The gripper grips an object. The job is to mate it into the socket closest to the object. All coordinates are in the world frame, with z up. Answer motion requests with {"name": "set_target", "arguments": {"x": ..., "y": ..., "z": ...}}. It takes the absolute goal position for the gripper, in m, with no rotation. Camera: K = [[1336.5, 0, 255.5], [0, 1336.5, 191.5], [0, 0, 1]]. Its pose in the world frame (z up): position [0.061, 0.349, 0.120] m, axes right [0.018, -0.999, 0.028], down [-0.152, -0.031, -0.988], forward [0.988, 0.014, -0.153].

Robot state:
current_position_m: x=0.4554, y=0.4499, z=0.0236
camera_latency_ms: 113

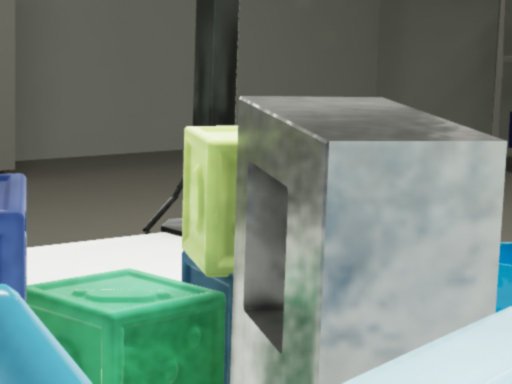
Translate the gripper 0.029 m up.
{"name": "set_target", "arguments": {"x": 0.4554, "y": 0.4499, "z": 0.0526}}
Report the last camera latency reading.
113 ms
